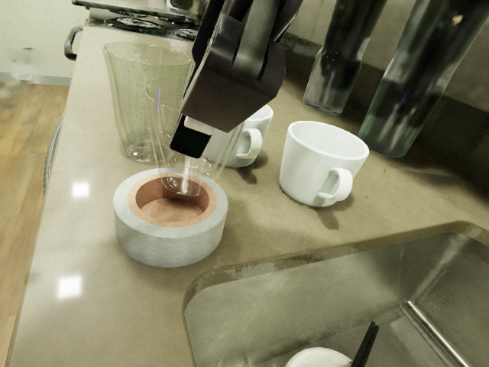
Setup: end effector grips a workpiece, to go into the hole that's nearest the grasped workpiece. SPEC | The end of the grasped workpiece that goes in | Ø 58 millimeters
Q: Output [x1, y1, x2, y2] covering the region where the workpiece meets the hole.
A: [90, 100, 270, 280]
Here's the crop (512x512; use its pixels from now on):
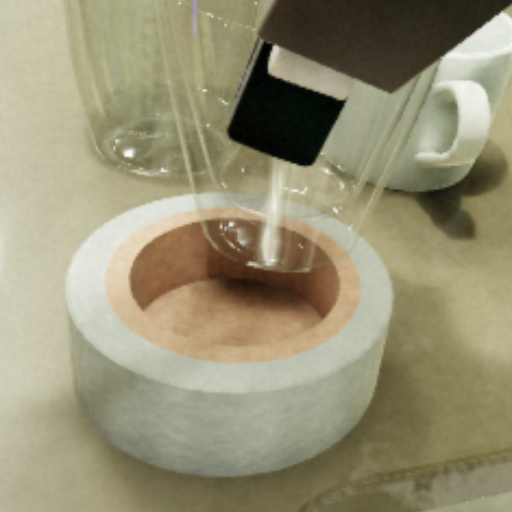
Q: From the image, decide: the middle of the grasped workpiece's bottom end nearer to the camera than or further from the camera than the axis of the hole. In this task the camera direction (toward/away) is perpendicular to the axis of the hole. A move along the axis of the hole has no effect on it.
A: further
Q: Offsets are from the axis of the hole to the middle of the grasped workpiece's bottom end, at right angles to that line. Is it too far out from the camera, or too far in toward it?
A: Too far out from the camera, 14.9 mm.
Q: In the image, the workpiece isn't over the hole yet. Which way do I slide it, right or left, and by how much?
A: Left, 11.2 mm
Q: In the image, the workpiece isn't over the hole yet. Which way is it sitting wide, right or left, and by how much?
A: Right, 11.2 mm
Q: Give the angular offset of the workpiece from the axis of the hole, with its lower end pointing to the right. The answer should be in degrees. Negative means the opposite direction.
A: 0
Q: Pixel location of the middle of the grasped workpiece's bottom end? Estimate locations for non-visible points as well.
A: (281, 229)
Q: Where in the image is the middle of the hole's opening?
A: (238, 276)
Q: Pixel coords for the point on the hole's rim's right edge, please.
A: (340, 283)
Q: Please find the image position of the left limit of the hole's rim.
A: (130, 267)
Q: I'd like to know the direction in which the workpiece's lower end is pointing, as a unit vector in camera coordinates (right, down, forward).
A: [-0.19, 0.81, 0.55]
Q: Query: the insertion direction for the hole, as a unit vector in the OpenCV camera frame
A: [-0.20, 0.81, 0.55]
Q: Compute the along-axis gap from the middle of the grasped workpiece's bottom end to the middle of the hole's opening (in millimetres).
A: 7.8 mm
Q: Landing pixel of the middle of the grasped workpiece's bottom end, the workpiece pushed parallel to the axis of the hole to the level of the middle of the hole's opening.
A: (279, 249)
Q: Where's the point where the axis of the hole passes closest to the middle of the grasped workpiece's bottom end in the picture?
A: (239, 254)
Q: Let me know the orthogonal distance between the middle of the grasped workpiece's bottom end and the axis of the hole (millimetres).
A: 18.6 mm
